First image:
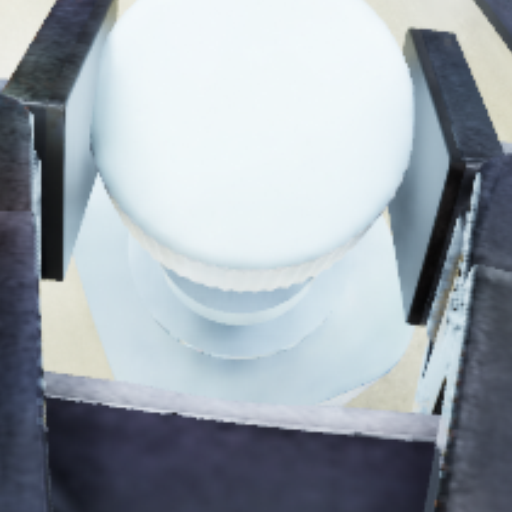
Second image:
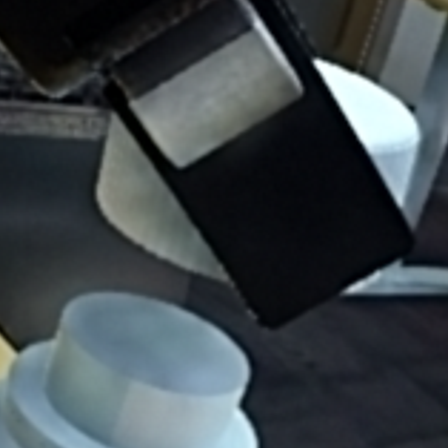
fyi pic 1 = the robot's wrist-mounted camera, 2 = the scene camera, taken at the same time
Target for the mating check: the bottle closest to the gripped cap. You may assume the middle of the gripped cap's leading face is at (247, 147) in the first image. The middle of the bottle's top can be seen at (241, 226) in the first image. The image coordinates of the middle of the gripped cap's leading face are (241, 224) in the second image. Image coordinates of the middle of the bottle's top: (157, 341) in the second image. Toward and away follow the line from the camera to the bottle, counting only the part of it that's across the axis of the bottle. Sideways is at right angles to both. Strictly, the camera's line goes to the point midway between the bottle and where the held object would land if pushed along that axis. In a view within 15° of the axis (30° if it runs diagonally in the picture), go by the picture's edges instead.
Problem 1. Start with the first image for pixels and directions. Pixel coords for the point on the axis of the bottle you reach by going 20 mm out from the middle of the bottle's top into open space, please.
(242, 187)
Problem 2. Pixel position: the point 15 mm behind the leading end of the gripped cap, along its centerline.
(251, 116)
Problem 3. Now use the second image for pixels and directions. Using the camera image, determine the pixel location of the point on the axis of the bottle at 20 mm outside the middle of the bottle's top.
(200, 215)
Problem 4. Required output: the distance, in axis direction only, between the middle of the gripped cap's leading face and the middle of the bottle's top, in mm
20.3 mm
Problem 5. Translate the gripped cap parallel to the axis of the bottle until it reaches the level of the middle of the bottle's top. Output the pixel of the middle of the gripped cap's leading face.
(195, 352)
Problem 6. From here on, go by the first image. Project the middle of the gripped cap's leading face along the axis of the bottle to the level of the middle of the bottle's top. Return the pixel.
(245, 191)
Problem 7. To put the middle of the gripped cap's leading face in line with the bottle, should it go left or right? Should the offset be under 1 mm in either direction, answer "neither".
neither
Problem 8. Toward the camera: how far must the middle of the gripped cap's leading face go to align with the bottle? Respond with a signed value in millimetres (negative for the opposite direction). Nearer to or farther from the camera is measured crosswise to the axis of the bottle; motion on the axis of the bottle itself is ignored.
5.8
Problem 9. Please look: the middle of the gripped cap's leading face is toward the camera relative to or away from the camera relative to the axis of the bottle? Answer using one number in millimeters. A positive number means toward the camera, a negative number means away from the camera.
-5.8
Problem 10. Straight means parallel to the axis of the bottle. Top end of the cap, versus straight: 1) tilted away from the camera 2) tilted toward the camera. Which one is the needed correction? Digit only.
1
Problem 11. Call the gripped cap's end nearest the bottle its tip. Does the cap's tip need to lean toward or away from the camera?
It needs to lean toward the camera.
